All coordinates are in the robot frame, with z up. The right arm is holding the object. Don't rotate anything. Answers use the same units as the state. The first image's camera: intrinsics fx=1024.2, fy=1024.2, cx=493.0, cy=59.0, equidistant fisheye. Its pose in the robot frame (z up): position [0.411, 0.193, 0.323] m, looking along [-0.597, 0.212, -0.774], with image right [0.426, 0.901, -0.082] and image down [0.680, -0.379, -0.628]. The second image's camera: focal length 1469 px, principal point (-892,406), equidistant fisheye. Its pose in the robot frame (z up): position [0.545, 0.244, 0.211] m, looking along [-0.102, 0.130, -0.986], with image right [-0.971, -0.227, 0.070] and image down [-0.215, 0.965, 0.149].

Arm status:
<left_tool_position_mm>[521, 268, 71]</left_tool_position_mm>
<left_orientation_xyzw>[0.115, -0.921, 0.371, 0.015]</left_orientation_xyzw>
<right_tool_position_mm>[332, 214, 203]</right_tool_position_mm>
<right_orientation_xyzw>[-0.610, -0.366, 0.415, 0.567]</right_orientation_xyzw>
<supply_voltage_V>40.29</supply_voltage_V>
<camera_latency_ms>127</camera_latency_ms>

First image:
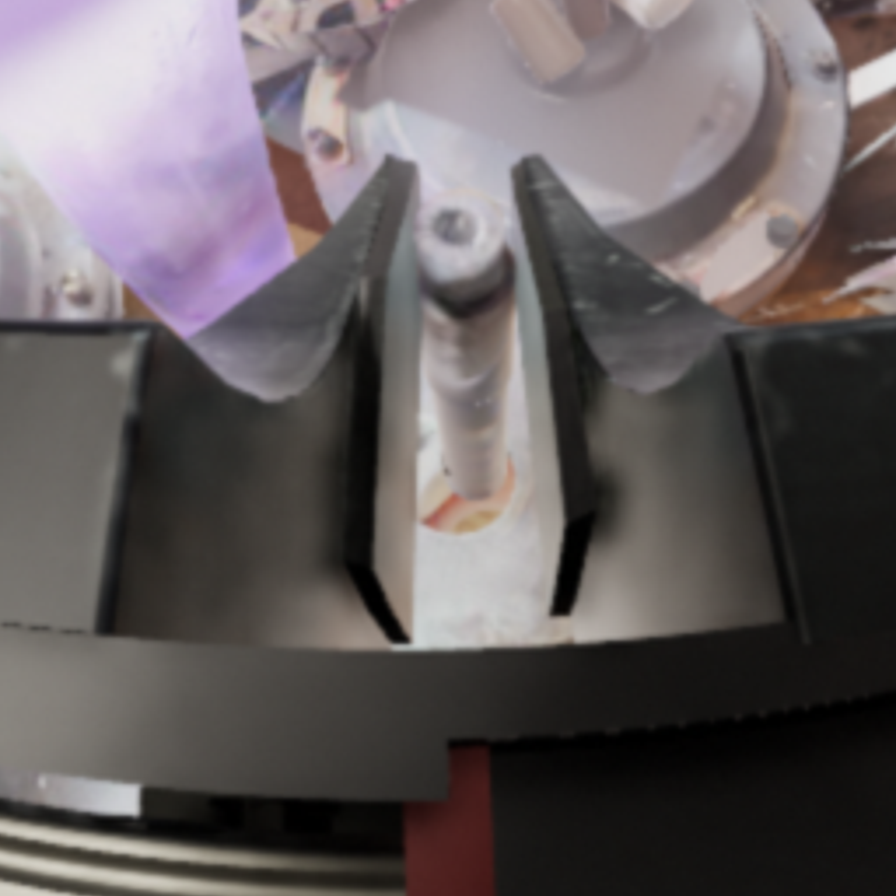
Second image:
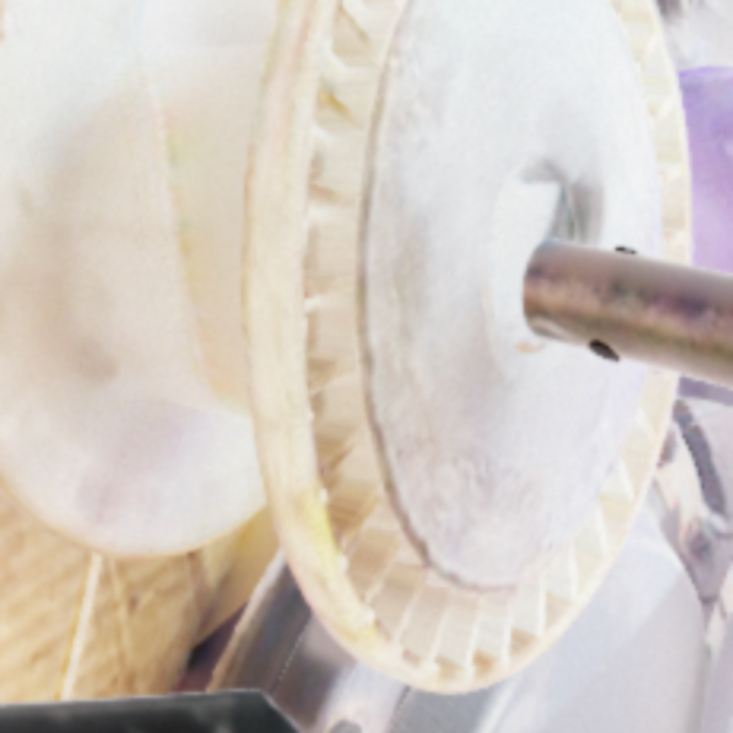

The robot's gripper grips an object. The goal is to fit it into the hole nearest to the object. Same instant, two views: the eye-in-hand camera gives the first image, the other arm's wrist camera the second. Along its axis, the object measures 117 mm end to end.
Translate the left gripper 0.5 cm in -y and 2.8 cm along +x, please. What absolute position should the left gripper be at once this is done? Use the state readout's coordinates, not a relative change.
[549, 263, 71]
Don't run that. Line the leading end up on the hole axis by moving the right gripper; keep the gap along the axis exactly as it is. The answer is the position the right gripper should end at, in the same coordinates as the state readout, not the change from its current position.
[330, 210, 203]
